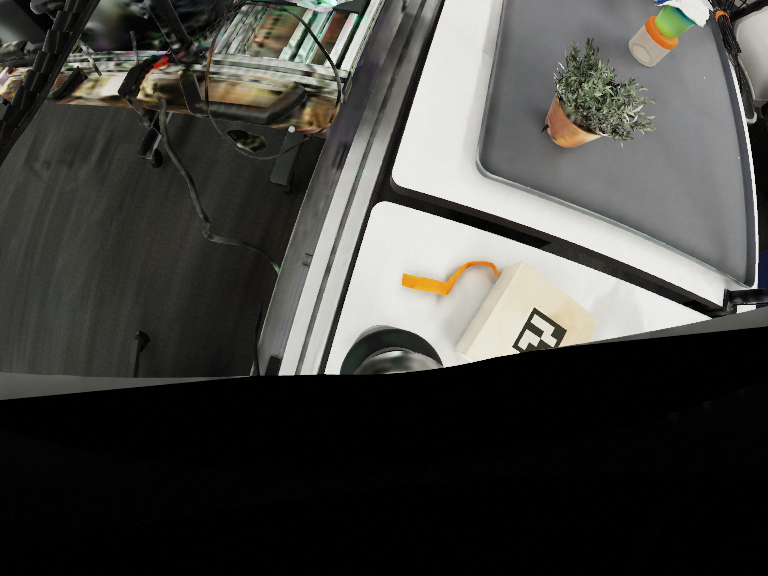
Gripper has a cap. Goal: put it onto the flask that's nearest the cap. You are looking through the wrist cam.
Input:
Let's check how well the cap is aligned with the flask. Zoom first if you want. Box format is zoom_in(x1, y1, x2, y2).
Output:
zoom_in(300, 320, 500, 520)
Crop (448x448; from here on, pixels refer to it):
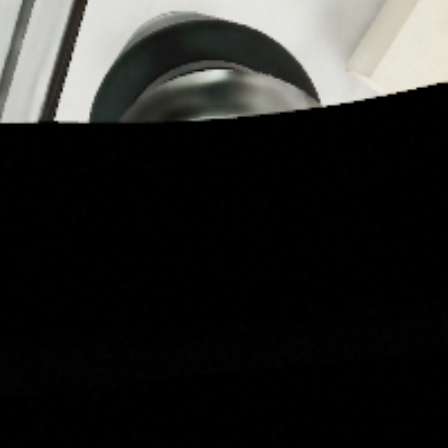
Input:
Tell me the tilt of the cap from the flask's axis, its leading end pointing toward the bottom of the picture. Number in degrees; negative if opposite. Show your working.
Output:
Leading end at (225, 180)
10 mm back along its center line: (225, 204)
If it were straight, that would be at (229, 189)
The difference has a component of 15.7 px toward the bottom of the picture
At about 4.45 px/mm, that's 15.7 / 4.45 = 3.5 mm
Its tail end leans asin(3.5 / 10) = 20° that way, so its leading end points toward the top of the picture
Answer: -20
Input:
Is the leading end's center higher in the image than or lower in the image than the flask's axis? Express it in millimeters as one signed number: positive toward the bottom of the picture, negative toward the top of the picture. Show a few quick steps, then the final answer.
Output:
Leading end at (225, 180), flask at (217, 163)
Gap along the axis ≈ 18.5 mm
Pushed straight on, it lands at (219, 164)
Its miss has a component of 1.0 px toward the bottom of the picture
Scale that way ≈ 3.91 px/mm
Offset = 1.0 / 3.91 = 0.3 mm
Answer: +0.3
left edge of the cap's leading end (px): (100, 176)
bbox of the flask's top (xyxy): [118, 67, 314, 256]
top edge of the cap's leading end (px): (226, 67)
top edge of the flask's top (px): (217, 66)
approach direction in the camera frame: [-0.04, 0.09, 1.00]
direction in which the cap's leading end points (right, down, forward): [0.03, -0.27, 0.96]
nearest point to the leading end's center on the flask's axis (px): (223, 179)
